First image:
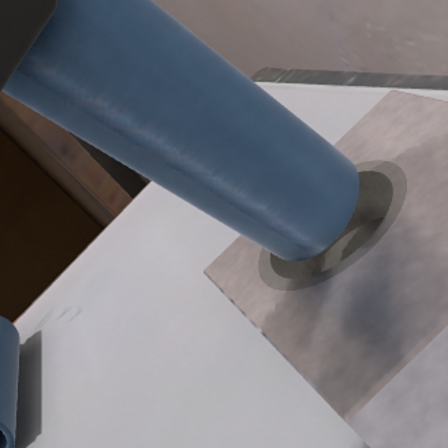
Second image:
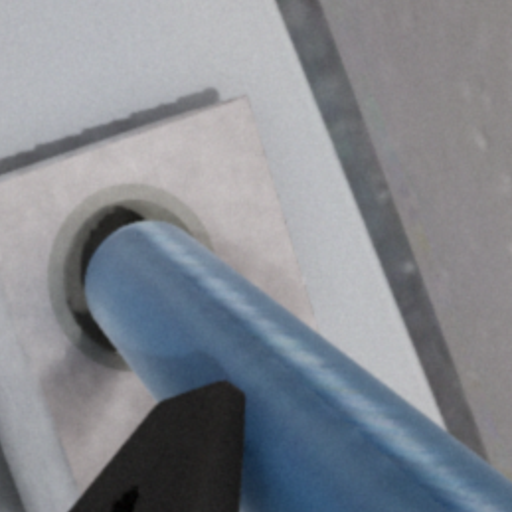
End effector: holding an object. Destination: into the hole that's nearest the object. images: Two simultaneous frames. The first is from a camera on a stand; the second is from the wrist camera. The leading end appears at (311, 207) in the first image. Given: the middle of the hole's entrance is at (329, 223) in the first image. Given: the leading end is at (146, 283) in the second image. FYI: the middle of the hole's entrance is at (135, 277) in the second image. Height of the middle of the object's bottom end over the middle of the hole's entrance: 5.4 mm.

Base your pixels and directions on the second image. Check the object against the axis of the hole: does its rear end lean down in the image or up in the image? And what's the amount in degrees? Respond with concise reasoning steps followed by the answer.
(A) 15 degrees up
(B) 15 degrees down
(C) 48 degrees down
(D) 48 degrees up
Leading end at (146, 283)
50 mm back along its center line: (243, 380)
If it were straight, that would be at (309, 279)
The difference has a component of 98.9 px down in the image
At about 7.49 px/mm, that's 98.9 / 7.49 = 13.2 mm
Its rear end leans asin(13.2 / 50) = 15° that way, so its leading end points up in the image
Final answer: B

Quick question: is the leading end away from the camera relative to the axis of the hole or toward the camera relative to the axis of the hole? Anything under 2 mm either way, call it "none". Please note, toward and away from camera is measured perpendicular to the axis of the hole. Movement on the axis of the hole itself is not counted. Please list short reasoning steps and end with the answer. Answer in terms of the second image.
The second image: leading end at (146, 283), hole at (135, 277)
The first image: leading end at (311, 207), hole at (329, 223)
Let g be the gap along the axis, d the offset away from the second image's camera, and s the offset downward in the second image
s ≈ 0.9 mm
In the second image it looks 1.9 mm out along the axis: 0.43 g + 0.9 d = 1.9
In the first image it looks 4.3 mm out along the axis: 0.88 g - 0.07 d - 0.48 s = 4.3
Solving: g = 5.3 mm, d = -0.4 mm
Final answer: none

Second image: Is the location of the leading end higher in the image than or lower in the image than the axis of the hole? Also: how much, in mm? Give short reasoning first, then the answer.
Leading end at (146, 283), hole at (135, 277)
Gap along the axis ≈ 5.4 mm
Pushed straight in, it lands at (133, 283)
Its miss has a component of 5.3 px down in the image
Scale that way ≈ 5.68 px/mm
Offset = 5.3 / 5.68 = 0.9 mm
Final answer: lower, 0.9 mm

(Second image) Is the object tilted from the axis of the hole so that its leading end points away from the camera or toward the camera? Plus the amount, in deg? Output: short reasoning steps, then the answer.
Leading end at (146, 283)
50 mm back along its center line: (243, 380)
If it were straight, that would be at (309, 279)
The difference has a component of 57.0 px toward the camera
At about 6.38 px/mm, that's 57.0 / 6.38 = 8.9 mm
Its rear end leans asin(8.9 / 50) = 10° that way, so its leading end points away from the camera
Final answer: away, 10 degrees
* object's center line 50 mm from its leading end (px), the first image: (88, 51)
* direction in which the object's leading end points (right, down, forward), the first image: [0.67, 0.33, 0.66]
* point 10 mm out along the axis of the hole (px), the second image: (161, 277)
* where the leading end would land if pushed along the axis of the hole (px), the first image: (327, 227)
